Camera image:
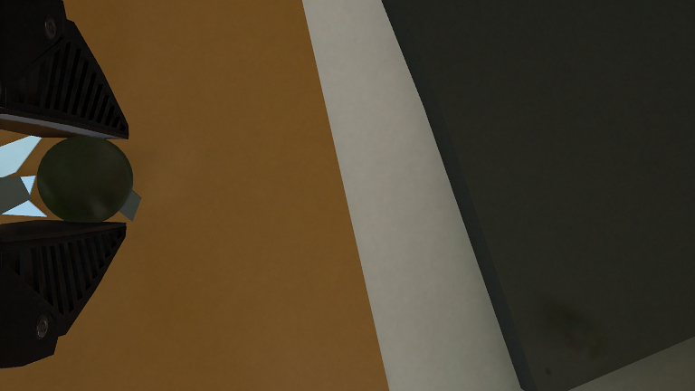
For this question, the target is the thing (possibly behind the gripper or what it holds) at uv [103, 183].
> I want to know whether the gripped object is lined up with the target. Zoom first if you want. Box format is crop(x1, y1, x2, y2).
crop(40, 90, 200, 250)
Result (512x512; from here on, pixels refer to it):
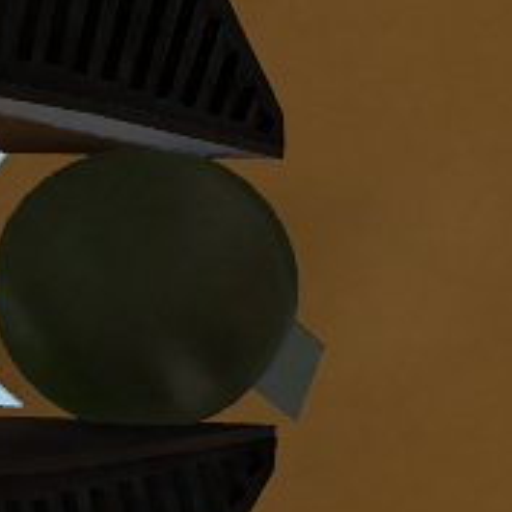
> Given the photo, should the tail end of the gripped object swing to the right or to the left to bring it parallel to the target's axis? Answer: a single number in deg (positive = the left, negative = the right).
-4
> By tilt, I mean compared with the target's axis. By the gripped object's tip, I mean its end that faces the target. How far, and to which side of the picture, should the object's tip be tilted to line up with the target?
4° to the left
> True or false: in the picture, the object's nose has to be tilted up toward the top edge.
False
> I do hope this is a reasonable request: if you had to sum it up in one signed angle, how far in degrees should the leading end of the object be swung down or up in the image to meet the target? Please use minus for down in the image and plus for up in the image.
-4°
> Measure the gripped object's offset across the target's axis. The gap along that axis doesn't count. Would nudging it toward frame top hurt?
Yes
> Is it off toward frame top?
Yes
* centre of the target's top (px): [203, 299]
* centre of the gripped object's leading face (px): [156, 284]
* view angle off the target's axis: 7°
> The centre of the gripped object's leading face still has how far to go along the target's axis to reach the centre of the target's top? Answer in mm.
Unclear when looking along the axis: about 8 to 34 mm. A look from the side would settle it.
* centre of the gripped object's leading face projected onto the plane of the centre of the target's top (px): [196, 276]
